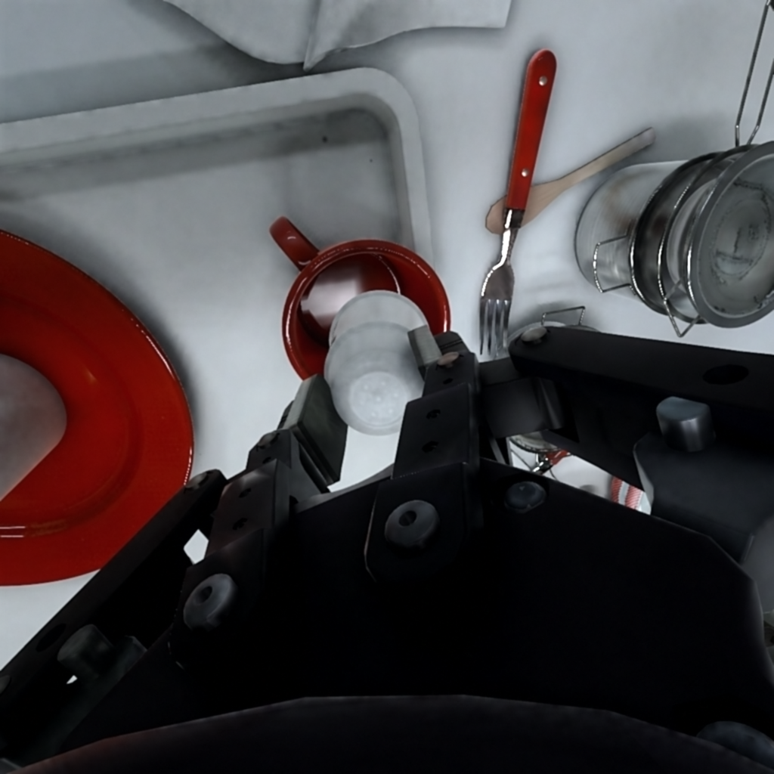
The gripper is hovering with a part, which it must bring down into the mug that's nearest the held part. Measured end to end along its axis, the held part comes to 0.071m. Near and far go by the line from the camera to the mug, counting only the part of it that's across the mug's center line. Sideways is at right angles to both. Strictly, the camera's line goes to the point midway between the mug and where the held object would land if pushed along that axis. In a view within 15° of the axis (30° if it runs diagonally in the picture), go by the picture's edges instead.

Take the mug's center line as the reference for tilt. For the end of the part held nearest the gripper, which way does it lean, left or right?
left
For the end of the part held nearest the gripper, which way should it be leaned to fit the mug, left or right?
right
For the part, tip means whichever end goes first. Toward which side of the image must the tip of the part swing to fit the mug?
Left
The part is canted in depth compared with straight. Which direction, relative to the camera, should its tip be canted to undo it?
Toward the camera
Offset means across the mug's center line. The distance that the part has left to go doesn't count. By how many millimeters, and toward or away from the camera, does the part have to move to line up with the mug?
5.2 mm away from the camera.
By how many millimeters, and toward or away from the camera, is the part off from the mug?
5.2 mm toward the camera.
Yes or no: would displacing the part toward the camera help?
No
